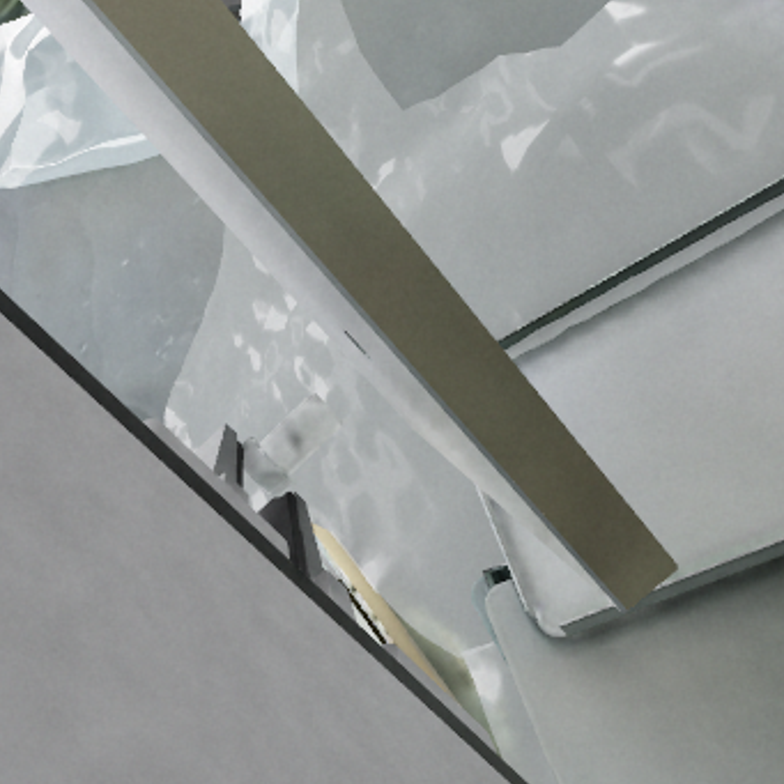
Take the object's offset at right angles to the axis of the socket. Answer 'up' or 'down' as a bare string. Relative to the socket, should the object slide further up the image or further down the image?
up
